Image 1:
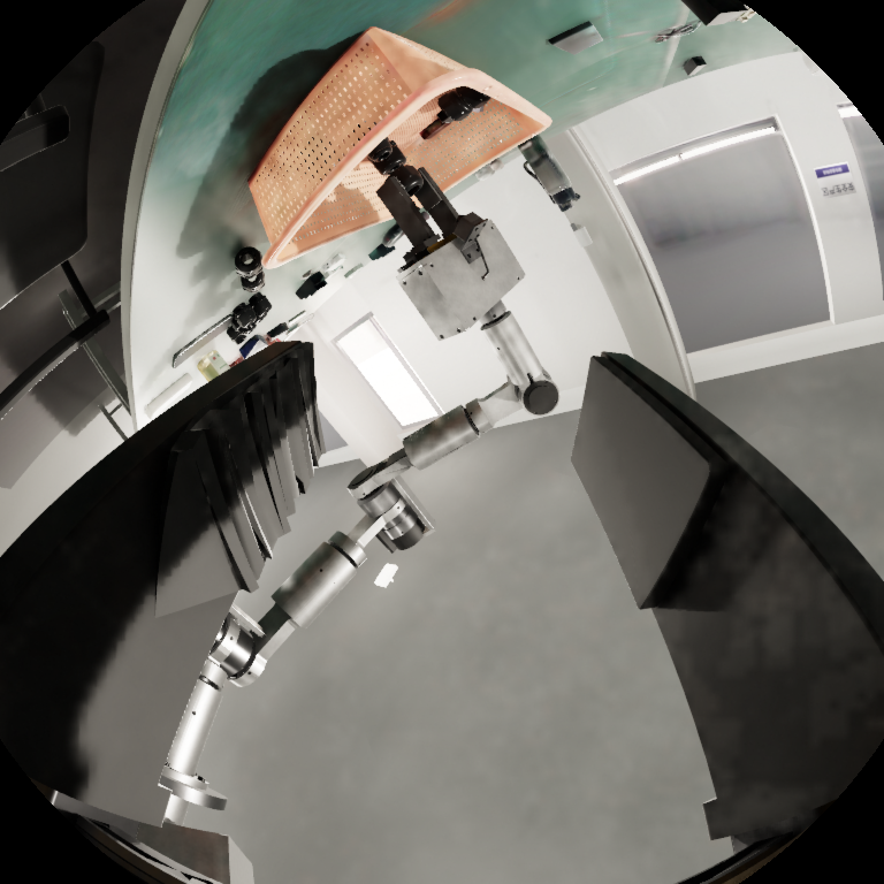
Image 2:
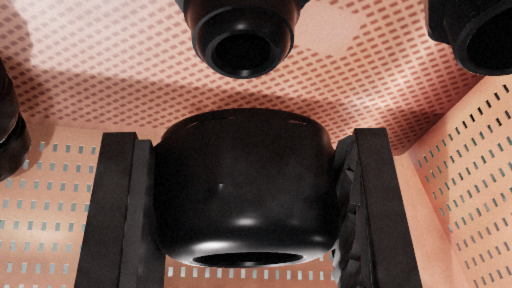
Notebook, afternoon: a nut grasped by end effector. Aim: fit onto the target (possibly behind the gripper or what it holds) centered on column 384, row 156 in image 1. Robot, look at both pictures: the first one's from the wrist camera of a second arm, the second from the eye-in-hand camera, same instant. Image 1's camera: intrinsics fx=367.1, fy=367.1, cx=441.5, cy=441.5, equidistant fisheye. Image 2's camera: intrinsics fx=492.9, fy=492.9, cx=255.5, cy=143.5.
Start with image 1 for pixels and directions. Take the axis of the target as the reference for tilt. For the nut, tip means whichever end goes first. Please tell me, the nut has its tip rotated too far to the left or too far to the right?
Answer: Too far to the left.
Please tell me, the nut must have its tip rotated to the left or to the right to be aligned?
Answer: To the right.
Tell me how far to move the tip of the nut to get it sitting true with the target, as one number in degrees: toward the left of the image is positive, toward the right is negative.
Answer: -7°
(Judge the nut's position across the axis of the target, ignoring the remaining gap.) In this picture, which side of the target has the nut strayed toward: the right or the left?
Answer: It has strayed toward the left.
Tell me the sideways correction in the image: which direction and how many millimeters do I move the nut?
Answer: Right, 2.5 mm
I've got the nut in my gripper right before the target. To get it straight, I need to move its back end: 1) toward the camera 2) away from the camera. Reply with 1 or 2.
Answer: 2
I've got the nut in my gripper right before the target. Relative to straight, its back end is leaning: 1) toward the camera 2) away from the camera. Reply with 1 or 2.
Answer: 1
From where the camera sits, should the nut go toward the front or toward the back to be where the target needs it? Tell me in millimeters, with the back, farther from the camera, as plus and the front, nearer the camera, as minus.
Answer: -2.4 mm
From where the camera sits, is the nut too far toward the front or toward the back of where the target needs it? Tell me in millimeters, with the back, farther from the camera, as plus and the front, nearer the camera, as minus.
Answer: +2.4 mm
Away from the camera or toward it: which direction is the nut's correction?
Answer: Toward the camera.
